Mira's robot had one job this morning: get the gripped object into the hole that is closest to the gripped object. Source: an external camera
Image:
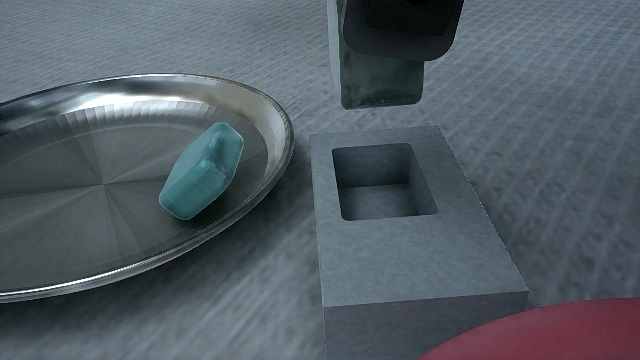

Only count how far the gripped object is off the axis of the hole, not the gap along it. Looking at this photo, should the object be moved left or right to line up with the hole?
It should be moved right.
